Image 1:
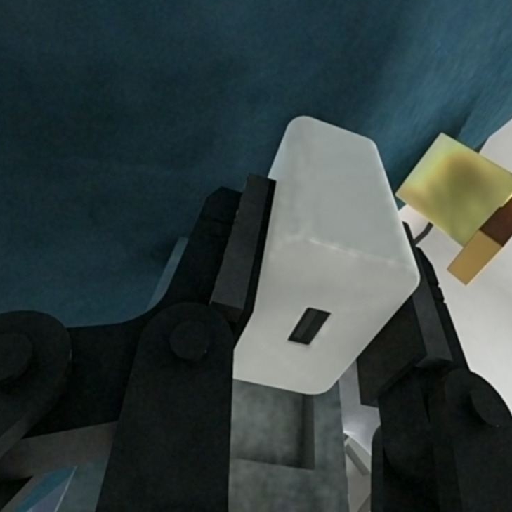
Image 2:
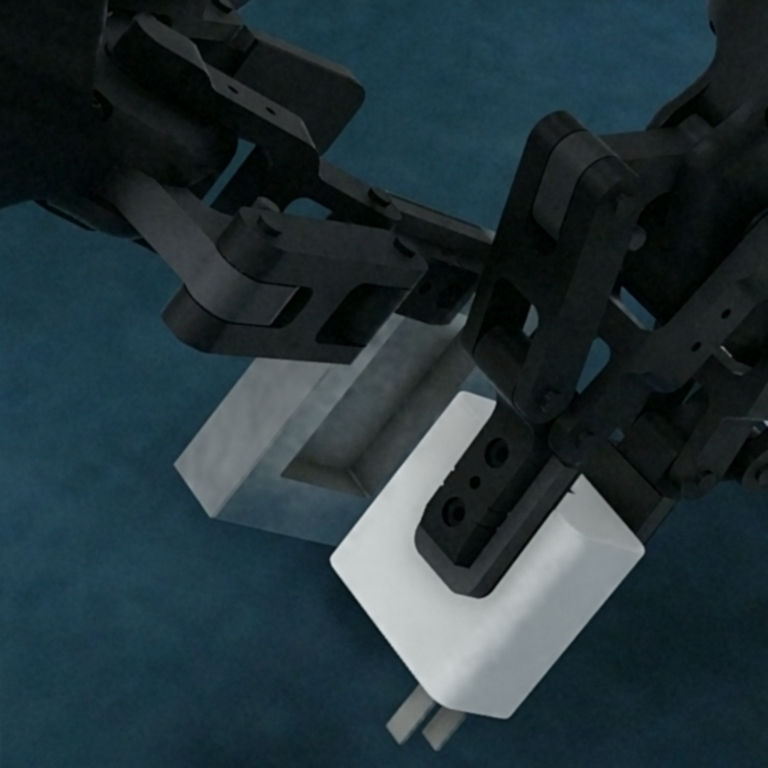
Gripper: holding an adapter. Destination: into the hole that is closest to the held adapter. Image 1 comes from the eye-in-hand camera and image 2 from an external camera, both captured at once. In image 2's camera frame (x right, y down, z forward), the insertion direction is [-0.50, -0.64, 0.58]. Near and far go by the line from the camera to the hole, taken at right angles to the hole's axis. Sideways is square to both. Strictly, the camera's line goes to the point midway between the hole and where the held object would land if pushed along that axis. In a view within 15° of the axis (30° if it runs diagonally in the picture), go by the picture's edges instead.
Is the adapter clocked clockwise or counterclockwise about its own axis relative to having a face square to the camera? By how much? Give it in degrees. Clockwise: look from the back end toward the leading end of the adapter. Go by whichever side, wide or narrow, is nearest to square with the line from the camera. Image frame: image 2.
Counterclockwise, 22°

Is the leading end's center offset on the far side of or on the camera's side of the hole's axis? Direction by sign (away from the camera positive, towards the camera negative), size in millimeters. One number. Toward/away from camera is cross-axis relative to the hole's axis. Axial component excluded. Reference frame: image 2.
5

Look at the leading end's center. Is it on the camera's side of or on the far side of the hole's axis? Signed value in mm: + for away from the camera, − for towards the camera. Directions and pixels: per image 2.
5

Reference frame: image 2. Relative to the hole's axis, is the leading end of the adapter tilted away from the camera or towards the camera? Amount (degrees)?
Away, 1°

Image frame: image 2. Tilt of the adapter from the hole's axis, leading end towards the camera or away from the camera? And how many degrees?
Away, 1°

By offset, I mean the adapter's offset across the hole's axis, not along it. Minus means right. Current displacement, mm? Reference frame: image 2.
5 mm

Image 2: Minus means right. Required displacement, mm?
-5 mm

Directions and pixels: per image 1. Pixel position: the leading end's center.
[277, 301]

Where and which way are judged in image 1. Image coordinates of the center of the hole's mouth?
[266, 358]

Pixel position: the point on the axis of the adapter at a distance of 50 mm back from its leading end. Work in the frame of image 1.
[346, 173]

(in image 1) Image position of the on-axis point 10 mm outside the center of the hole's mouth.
[275, 340]

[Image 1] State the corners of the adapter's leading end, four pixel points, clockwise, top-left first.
[249, 233], [315, 252], [317, 397], [219, 376]

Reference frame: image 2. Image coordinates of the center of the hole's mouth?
[393, 402]

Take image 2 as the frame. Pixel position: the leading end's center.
[425, 481]

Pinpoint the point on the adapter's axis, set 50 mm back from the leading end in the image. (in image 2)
[545, 630]

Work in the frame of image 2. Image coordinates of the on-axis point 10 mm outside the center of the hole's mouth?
[415, 430]

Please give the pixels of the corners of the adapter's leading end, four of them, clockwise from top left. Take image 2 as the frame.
[456, 387], [525, 409], [396, 571], [325, 554]

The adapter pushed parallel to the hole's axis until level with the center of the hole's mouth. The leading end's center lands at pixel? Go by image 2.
[383, 426]

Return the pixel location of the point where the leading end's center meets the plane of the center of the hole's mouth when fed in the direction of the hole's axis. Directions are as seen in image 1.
[259, 336]

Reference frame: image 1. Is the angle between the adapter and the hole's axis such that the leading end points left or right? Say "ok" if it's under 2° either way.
ok

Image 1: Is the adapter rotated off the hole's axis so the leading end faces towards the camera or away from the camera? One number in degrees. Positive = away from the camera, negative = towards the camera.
1
